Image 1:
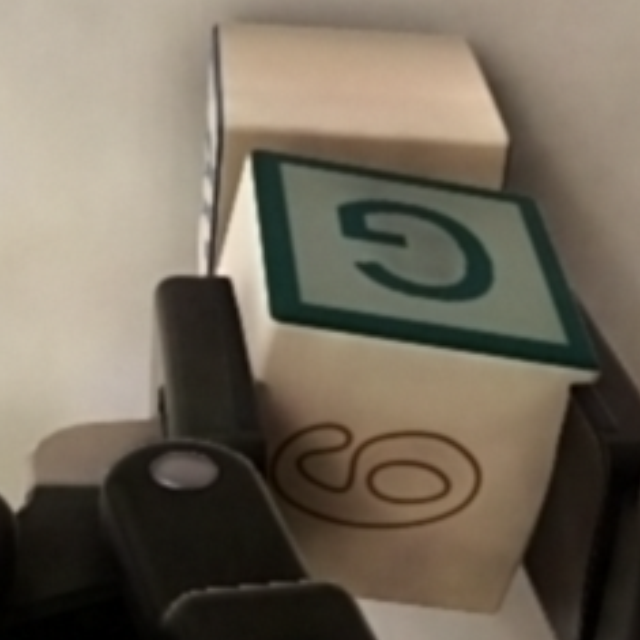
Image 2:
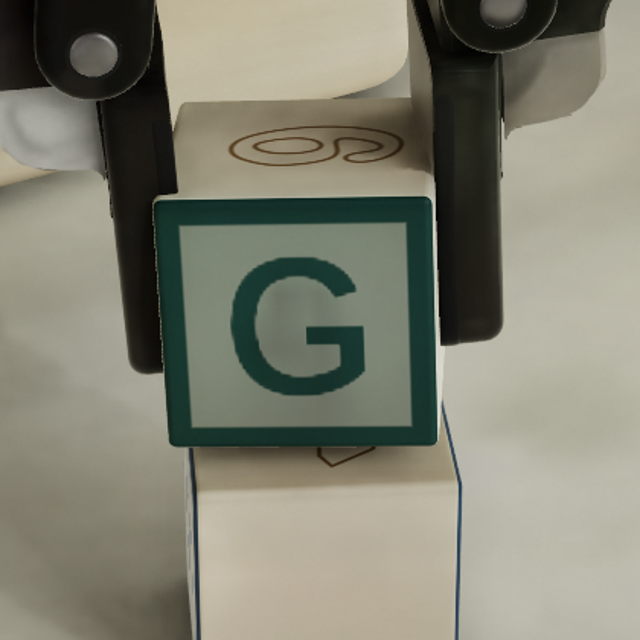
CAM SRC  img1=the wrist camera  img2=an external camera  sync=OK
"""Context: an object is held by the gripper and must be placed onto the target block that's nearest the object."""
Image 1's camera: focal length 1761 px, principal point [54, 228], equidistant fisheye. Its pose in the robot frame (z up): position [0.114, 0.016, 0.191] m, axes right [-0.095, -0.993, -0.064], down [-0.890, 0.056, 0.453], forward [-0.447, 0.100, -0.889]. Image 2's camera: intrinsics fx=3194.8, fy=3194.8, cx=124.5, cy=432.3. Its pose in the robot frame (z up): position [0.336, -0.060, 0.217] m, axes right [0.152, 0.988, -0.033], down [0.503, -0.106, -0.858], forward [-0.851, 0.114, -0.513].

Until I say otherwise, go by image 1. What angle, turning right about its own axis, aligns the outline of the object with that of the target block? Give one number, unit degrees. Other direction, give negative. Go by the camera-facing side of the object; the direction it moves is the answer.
-8.2

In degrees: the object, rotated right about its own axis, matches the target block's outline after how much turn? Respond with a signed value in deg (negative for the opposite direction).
-8.2

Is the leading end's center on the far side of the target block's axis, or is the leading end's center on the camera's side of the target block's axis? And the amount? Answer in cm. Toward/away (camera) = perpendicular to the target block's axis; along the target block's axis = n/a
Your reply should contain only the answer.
far side, 0.20 cm

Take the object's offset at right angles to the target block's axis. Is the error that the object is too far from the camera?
Yes

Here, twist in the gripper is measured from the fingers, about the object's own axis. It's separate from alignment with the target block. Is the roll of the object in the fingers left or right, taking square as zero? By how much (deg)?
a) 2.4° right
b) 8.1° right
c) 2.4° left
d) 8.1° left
b

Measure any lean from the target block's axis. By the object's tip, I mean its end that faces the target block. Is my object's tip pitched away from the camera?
No.

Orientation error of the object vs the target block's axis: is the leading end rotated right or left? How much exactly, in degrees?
left, 0.6°

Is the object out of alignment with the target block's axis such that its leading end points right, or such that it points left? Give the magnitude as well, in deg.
left, 0.6°
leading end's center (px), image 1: [358, 294]
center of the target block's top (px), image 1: [352, 264]
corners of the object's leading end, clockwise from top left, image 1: [248, 143], [538, 194], [454, 429], [185, 389]
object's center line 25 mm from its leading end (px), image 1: [387, 445]
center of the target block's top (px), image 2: [317, 420]
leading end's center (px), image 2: [311, 389]
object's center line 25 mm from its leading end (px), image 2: [302, 187]
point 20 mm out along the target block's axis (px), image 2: [316, 265]
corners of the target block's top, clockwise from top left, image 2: [179, 360], [434, 349], [465, 483], [191, 495]
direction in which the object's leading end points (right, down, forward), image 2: [0.07, 0.89, 0.45]
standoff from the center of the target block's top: 0.29 cm
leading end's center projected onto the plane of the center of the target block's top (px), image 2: [311, 411]
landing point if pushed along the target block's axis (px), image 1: [355, 280]

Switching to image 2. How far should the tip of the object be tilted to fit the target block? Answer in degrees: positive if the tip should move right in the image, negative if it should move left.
-2.1°

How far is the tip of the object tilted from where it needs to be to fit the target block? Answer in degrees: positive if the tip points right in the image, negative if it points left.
+2.1°
